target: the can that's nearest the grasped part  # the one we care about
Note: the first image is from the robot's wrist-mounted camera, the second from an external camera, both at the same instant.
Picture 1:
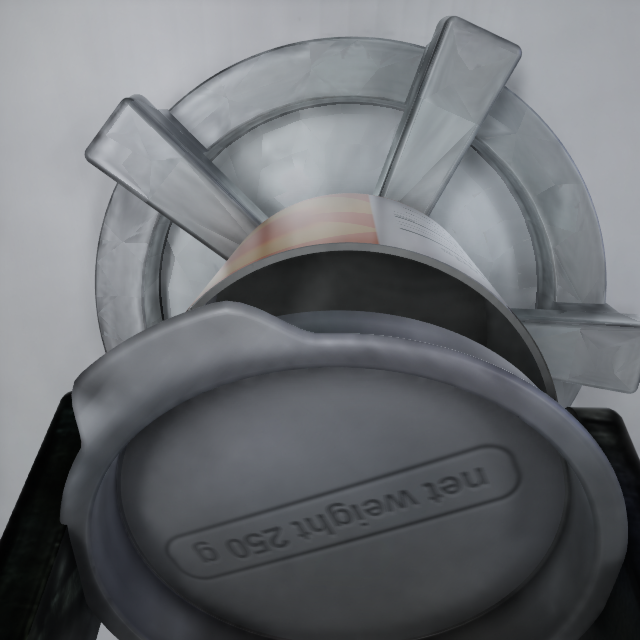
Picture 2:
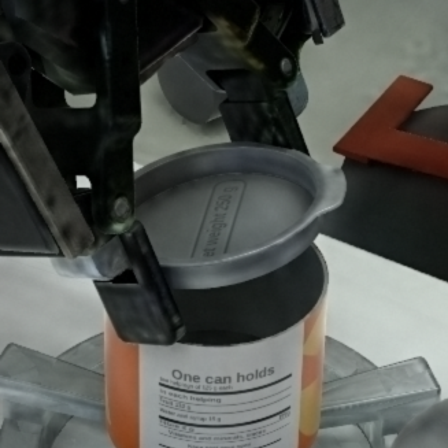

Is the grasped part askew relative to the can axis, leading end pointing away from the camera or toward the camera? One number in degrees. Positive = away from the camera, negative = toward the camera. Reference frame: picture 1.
-12.8
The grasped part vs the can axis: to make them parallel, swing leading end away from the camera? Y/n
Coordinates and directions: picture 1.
Yes
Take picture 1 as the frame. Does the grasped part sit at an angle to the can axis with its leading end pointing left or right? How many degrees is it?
0.4° left
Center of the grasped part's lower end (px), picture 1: (339,508)
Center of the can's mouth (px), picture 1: (347,447)
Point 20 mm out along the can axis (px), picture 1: (347,527)
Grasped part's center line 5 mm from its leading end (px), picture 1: (339,539)
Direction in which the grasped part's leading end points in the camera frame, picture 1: [0.04, -0.52, 0.86]
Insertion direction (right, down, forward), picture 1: [0.04, -0.31, 0.95]
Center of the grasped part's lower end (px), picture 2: (218,229)
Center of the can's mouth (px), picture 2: (216,274)
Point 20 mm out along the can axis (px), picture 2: (217,219)
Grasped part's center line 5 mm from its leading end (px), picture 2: (215,214)
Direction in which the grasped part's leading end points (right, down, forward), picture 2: [0.13, 0.85, 0.52]
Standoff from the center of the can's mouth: 15.8 mm
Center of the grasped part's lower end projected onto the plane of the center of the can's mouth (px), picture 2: (217,272)
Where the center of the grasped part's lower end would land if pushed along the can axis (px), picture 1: (341,448)
